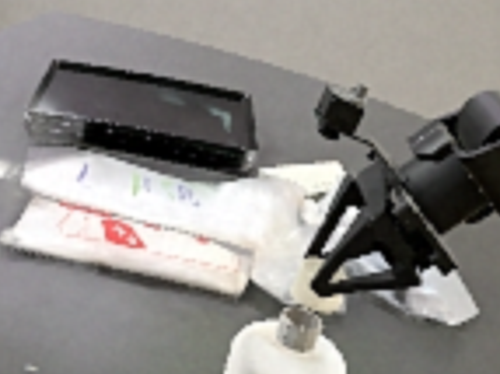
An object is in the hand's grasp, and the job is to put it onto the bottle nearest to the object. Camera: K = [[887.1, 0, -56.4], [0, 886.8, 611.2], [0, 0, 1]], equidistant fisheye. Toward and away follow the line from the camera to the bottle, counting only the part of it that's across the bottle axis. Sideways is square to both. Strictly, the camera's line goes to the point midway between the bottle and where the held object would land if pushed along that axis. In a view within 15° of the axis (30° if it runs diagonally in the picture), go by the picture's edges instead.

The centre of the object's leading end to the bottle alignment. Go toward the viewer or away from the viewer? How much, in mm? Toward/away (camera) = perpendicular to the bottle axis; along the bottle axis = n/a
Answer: Hard to tell from this view: somewhere between 18.0 mm toward and 5.0 mm away. A closer look or another angle would help.
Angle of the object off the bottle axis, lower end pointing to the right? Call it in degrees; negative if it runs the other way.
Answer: -1
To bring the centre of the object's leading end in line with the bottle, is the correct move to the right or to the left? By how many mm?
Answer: Can't tell exactly from this view: somewhere between 12.0 mm left and 1.0 mm left. A closer look or another angle would help.
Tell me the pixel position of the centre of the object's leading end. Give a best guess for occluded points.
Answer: x=315, y=298
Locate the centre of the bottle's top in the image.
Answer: x=302, y=318
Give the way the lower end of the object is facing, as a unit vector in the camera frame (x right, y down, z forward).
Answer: [-0.02, 0.59, 0.81]
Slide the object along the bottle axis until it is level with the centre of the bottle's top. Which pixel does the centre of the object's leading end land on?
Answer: x=309, y=315
